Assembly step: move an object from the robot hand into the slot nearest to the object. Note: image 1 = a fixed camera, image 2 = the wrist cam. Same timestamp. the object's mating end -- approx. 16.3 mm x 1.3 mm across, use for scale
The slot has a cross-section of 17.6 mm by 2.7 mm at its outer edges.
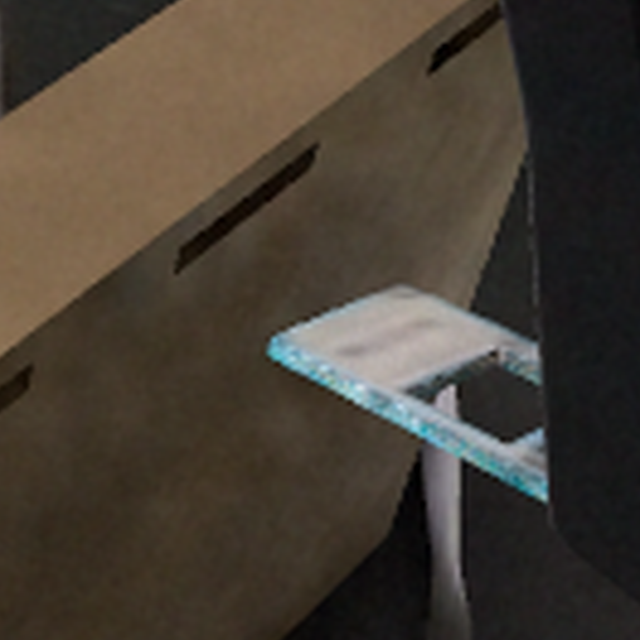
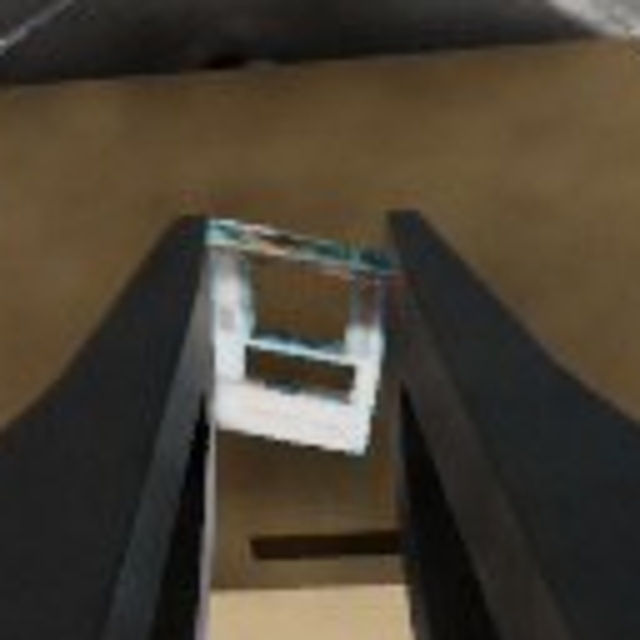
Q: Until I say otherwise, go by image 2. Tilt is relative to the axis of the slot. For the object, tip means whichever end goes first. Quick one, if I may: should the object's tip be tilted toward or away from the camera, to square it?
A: Toward
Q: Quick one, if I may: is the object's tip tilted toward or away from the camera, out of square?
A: Away
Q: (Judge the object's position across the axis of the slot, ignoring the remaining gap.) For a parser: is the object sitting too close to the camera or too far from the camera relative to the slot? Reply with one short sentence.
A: It is too far from the camera.
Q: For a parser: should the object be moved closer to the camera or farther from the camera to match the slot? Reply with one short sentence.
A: It should be moved closer to the camera.
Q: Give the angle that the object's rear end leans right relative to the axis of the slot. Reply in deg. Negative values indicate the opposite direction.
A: 7
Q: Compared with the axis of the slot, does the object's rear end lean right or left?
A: Right
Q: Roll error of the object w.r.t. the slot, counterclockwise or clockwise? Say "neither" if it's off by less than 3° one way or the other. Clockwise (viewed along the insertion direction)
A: Clockwise
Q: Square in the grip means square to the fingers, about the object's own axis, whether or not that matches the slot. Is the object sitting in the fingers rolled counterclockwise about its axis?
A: No
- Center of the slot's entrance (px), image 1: [248, 206]
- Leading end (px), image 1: [333, 314]
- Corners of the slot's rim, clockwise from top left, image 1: [179, 248], [319, 139], [312, 167], [172, 277]
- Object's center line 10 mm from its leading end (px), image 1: [445, 371]
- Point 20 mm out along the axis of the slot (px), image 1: [498, 340]
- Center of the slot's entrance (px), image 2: [332, 545]
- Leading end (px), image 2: [289, 435]
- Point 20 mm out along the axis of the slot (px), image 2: [311, 427]
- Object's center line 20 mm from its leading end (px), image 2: [298, 343]
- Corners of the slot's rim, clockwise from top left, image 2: [247, 537], [416, 529], [418, 554], [247, 561]
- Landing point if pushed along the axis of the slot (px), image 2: [297, 474]
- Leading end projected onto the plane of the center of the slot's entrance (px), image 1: [254, 270]
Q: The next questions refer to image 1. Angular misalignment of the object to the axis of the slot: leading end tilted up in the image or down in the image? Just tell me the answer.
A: Down
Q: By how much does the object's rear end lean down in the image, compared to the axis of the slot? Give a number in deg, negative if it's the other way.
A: -2
